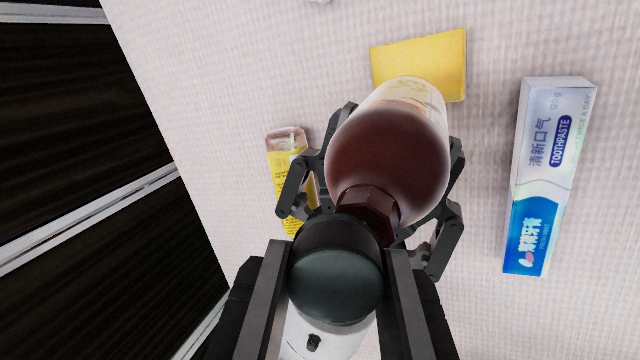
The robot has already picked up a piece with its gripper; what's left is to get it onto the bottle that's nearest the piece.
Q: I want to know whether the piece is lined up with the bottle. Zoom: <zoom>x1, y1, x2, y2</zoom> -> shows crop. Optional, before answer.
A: <zoom>260, 180, 440, 360</zoom>
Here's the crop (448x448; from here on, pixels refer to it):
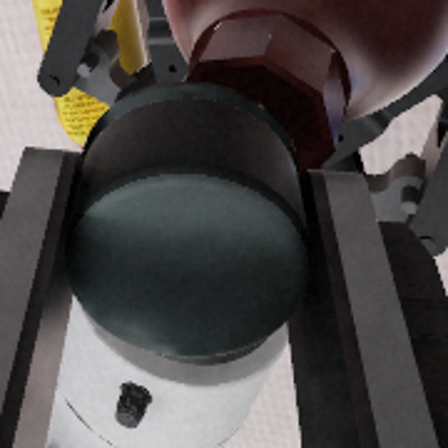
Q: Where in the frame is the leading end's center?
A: (188, 175)
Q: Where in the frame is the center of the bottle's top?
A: (249, 126)
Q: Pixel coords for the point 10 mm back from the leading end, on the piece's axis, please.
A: (187, 226)
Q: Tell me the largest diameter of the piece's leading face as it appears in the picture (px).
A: 219
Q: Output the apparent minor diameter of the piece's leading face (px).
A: 177
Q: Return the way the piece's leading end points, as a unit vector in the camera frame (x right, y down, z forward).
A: [0.06, -0.41, 0.91]
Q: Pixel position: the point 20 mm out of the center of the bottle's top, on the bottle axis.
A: (214, 226)
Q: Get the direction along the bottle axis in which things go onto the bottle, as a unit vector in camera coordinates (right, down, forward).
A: [0.32, -0.44, 0.84]
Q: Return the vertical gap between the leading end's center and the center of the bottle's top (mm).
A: 8
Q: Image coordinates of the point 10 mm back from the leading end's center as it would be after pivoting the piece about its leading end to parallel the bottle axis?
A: (166, 227)
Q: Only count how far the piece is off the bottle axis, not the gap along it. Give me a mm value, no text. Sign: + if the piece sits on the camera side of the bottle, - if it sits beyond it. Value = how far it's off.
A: -5
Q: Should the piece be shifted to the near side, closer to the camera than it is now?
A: Yes
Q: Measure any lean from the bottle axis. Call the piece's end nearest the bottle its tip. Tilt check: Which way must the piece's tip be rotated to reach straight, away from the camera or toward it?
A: The tip must be rotated 7° toward the camera.
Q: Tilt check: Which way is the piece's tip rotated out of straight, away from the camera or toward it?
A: The tip is rotated 7° away from the camera.
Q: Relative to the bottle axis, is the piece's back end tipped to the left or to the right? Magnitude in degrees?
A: 14° right
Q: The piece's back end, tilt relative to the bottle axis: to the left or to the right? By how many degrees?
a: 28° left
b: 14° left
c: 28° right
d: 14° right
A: d
